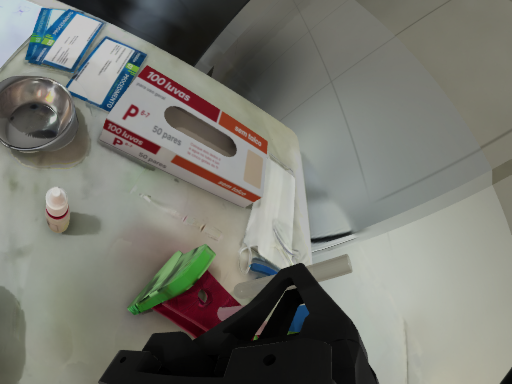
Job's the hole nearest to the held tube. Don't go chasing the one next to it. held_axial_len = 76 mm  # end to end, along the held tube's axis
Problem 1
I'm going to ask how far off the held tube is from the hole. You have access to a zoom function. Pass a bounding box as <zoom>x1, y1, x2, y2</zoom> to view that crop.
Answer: <zoom>160, 260, 260, 360</zoom>
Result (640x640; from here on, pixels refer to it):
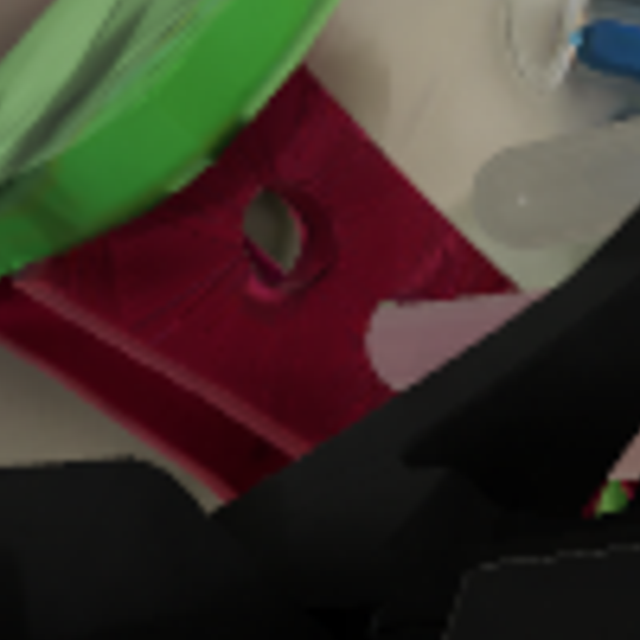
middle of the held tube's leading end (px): (481, 206)
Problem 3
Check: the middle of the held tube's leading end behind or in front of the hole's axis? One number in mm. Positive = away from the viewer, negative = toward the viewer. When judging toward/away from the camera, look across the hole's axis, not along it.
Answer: +4.8
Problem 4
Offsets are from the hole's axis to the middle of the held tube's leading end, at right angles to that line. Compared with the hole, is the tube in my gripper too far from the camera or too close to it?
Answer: It's too far from the camera.
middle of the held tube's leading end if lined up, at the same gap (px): (443, 212)
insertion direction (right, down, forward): [-0.65, 0.40, 0.65]
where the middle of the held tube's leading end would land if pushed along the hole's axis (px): (326, 230)
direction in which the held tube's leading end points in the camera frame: [-0.85, 0.36, 0.39]
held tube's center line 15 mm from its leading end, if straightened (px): (573, 191)
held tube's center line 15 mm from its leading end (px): (605, 181)
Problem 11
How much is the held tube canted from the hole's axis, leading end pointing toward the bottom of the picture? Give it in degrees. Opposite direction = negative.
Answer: +2
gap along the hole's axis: 31.3 mm
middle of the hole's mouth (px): (291, 234)
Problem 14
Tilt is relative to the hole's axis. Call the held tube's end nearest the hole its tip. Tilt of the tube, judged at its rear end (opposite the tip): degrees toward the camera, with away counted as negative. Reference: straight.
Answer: -19°
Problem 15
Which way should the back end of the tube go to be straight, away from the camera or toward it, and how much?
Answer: Toward the camera, 19 degrees.
